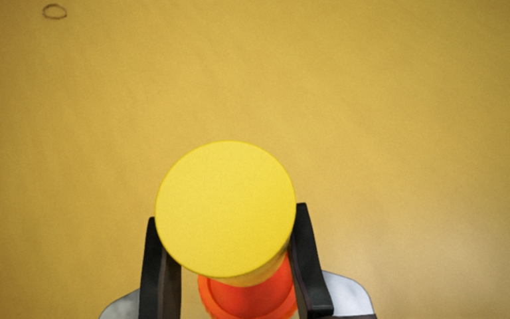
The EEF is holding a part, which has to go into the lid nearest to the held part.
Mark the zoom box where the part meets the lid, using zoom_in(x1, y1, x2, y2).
zoom_in(80, 19, 380, 319)
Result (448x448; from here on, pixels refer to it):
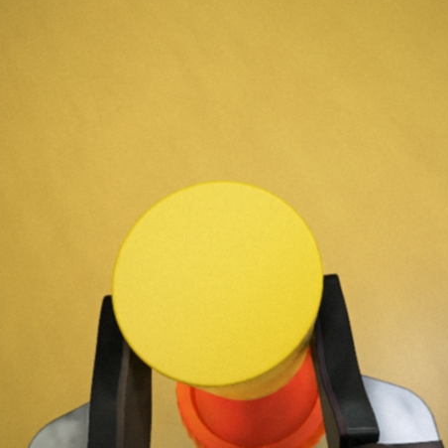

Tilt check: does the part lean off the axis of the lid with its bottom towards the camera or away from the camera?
away

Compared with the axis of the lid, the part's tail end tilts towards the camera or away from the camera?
towards

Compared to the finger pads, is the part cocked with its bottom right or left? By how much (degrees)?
right, 3°
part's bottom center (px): (244,332)
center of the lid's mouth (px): (254,379)
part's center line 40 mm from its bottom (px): (222,289)
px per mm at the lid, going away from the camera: 3.2
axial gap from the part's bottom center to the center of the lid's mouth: 32 mm
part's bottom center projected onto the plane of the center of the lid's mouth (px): (259,378)
